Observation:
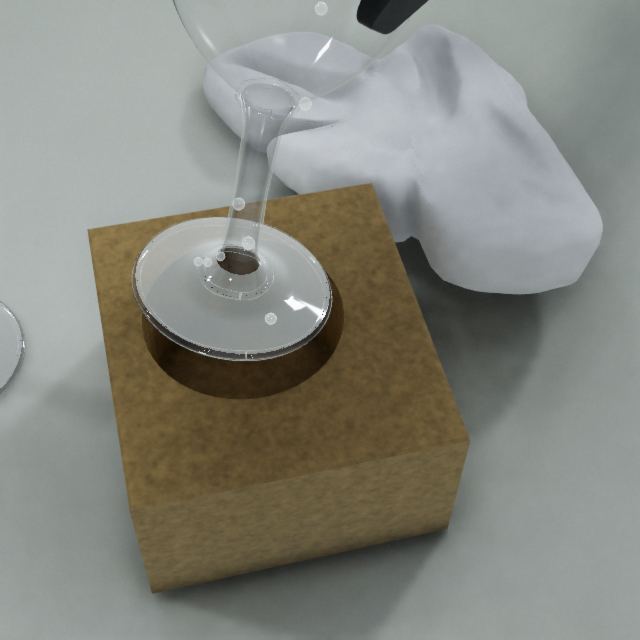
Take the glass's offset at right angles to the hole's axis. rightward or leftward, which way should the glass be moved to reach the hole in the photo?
rightward
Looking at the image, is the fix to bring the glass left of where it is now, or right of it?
The fix is to bring it right.
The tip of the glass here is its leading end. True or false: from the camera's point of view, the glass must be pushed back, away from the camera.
False
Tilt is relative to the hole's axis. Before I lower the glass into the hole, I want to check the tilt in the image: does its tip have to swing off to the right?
Yes
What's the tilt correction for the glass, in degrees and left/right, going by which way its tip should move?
11° right
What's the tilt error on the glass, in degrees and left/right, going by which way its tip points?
11° left
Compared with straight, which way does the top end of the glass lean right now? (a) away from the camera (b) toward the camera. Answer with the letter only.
a
